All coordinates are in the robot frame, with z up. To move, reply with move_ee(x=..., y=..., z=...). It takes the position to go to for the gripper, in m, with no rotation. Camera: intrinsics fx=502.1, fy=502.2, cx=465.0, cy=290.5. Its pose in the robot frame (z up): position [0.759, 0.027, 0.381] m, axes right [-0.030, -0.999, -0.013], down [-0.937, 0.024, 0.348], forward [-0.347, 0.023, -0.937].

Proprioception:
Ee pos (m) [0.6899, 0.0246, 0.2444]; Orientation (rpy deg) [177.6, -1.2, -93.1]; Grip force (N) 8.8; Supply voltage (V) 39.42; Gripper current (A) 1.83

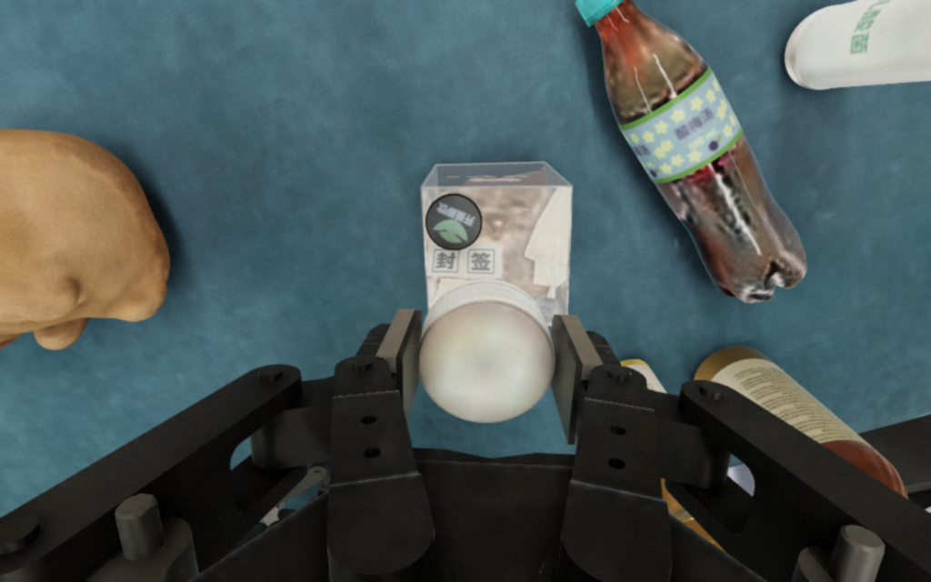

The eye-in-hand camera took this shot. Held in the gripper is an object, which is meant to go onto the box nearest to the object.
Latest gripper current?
1.83 A
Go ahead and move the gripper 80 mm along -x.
move_ee(x=0.6099, y=0.0246, z=0.2444)
